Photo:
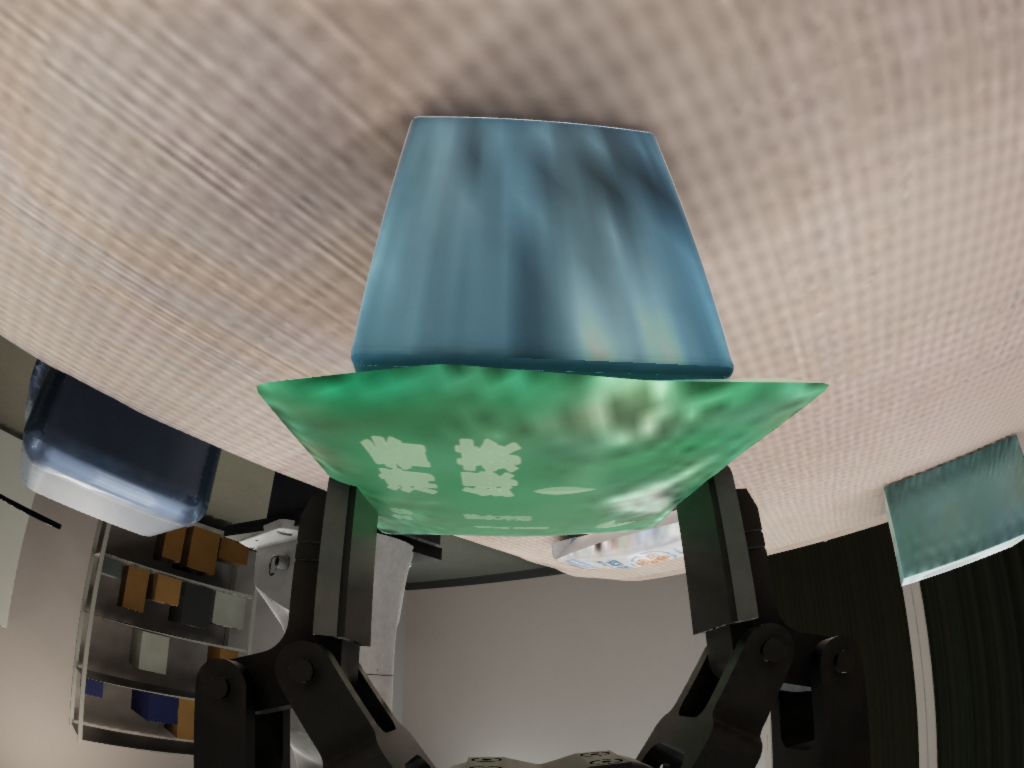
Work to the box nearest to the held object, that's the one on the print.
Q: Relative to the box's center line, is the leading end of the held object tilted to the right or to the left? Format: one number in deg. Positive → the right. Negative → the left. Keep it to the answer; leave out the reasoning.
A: -1

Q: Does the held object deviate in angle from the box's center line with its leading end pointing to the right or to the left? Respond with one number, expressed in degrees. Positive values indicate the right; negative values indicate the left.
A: -1

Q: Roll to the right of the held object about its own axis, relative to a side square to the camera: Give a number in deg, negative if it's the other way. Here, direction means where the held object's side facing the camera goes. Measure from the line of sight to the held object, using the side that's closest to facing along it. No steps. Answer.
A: 6

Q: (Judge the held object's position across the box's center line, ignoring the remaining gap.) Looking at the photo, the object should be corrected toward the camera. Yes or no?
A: No

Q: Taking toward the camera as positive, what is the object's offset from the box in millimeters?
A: 5.0 mm

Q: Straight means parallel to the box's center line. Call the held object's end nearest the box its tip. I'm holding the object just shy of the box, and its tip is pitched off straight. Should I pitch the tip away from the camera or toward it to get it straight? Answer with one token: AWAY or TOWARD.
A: AWAY
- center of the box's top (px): [529, 460]
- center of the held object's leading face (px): [529, 473]
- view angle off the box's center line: 67°
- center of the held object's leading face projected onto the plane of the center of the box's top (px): [529, 451]
